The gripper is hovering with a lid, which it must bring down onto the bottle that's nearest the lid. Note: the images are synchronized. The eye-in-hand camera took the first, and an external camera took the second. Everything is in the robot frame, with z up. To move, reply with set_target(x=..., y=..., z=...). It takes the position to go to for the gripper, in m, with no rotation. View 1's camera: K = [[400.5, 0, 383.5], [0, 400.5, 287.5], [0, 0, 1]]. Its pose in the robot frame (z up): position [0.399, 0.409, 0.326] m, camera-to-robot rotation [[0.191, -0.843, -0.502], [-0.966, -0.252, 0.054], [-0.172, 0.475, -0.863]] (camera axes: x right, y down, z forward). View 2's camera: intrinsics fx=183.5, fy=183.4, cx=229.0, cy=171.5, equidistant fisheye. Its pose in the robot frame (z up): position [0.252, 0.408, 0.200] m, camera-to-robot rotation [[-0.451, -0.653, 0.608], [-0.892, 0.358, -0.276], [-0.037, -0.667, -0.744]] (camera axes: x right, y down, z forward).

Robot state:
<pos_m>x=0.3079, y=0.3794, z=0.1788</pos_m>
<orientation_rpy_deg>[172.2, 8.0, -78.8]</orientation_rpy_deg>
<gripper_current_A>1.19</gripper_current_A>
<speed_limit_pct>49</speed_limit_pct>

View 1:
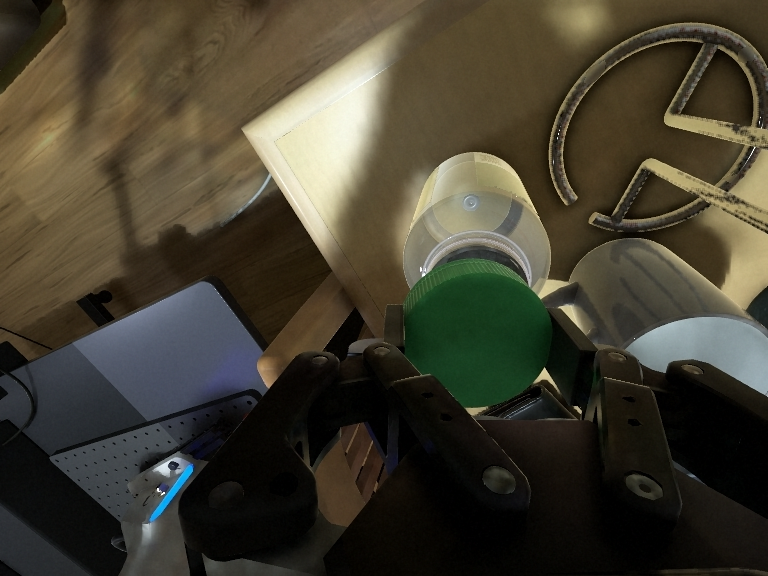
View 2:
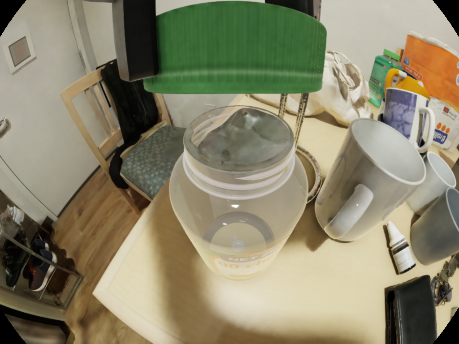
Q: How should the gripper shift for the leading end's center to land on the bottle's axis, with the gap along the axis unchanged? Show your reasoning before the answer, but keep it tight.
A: Now at x=0.3079, y=0.3794, z=0.1788
Move by x=0.0025, y=-0.0034, z=0.0000
x: 0.3079 + 0.0025 = 0.3104
y: 0.3794 - 0.0034 = 0.3760
z: 0.1788 + 0.0000 = 0.1788
=> set_target(x=0.3104, y=0.3760, z=0.1788)
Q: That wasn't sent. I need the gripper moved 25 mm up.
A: set_target(x=0.3079, y=0.3794, z=0.2038)
